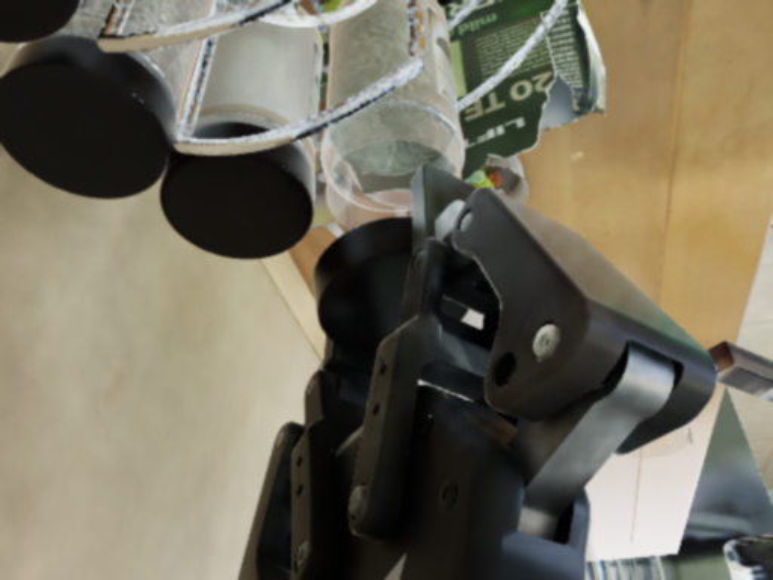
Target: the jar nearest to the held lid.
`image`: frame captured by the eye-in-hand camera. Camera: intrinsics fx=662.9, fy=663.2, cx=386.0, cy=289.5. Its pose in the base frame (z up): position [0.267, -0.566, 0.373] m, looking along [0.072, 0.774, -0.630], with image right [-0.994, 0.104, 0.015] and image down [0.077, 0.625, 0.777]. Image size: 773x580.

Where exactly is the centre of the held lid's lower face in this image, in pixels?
[389, 274]
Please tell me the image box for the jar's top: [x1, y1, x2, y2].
[322, 102, 463, 213]
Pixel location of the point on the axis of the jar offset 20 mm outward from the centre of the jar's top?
[394, 208]
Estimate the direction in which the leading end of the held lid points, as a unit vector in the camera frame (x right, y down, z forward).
[-0.18, -0.74, 0.65]
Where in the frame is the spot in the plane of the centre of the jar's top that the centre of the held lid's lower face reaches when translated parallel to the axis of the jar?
[387, 195]
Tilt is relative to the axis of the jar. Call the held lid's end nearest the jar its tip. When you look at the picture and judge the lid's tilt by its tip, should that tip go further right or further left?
The tip should go further right.
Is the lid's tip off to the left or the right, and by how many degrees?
The left, 10°
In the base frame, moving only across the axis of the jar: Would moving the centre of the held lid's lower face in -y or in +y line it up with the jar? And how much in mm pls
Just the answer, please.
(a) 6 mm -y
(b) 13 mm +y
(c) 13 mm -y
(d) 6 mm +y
c
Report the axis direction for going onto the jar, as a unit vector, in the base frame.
[0.00, 0.00, -1.00]
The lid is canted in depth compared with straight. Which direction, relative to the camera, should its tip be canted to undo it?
Toward the camera
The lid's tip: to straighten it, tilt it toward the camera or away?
Toward, by 2°.
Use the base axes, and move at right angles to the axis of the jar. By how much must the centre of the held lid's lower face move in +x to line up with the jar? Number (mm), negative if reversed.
-3
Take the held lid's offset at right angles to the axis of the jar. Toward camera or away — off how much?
13 mm away from the camera.
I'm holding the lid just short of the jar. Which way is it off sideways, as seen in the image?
Left.
